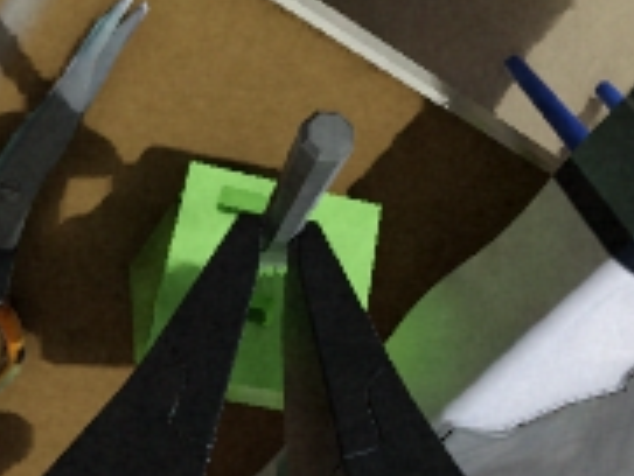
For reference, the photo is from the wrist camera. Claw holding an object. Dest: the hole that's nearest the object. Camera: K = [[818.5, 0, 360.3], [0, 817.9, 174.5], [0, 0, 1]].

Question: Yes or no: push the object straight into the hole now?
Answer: No. Tilt the object's rear end 3 degrees to the right and 4 degrees toward the top of the picture, pivoting on its leading end. Turn it 10 degrees clockwise, as seen from its rear end. Then guide it straight in.
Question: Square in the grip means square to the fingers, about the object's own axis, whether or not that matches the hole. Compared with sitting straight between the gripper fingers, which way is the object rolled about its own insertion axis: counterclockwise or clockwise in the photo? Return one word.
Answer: counterclockwise
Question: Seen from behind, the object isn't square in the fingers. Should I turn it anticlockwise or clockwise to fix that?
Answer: clockwise
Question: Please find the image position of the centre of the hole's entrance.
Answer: (235, 304)
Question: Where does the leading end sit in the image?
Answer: (256, 268)
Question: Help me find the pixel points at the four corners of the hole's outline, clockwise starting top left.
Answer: (199, 282), (276, 298), (271, 326), (192, 311)
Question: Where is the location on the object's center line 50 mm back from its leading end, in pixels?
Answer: (287, 211)
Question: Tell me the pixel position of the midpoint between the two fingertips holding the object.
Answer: (280, 226)
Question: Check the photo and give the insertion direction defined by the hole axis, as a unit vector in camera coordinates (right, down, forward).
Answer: [-0.27, 0.35, 0.90]
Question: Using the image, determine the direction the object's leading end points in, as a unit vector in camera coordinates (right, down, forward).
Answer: [-0.22, 0.29, 0.93]
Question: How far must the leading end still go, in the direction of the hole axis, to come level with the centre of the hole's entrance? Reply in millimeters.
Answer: Can't tell exactly from nearly end-on: about 15 to 38 mm. A look from the side would settle it.
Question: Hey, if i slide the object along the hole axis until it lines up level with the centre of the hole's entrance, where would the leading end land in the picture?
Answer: (235, 302)
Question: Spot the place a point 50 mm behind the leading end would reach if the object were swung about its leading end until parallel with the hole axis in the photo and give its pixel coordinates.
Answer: (304, 193)
